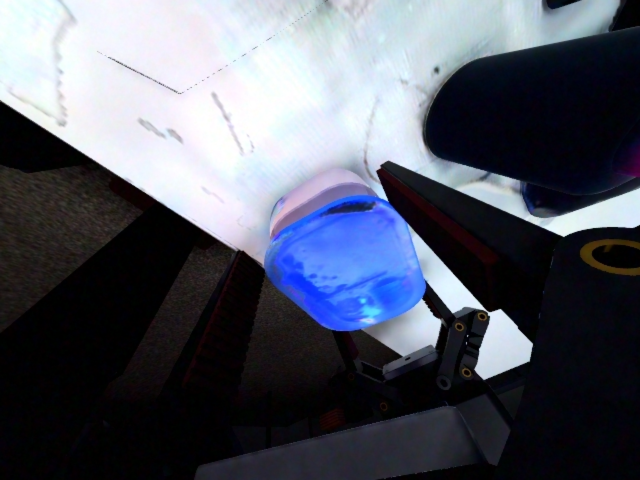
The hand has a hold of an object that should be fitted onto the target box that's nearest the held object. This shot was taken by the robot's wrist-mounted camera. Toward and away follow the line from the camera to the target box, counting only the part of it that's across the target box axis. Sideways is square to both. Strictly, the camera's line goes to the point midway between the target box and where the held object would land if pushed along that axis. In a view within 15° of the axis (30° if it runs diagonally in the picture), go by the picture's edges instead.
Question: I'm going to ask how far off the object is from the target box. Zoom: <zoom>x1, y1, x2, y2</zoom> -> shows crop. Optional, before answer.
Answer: <zoom>220, 130, 460, 370</zoom>
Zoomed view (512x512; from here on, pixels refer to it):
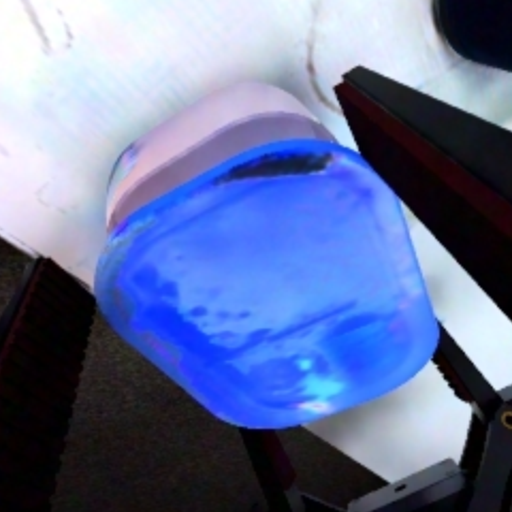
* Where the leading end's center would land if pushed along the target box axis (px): (263, 273)
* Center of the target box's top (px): (265, 272)
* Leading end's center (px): (283, 318)
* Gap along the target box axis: 25 mm
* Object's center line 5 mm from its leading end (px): (286, 329)
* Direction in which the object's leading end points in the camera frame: [-0.10, -0.61, 0.79]

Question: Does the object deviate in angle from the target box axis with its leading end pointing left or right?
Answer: Right

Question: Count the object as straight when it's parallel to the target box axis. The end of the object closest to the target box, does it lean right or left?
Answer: It leans right.
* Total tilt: 5 degrees
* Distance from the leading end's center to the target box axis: 1 mm
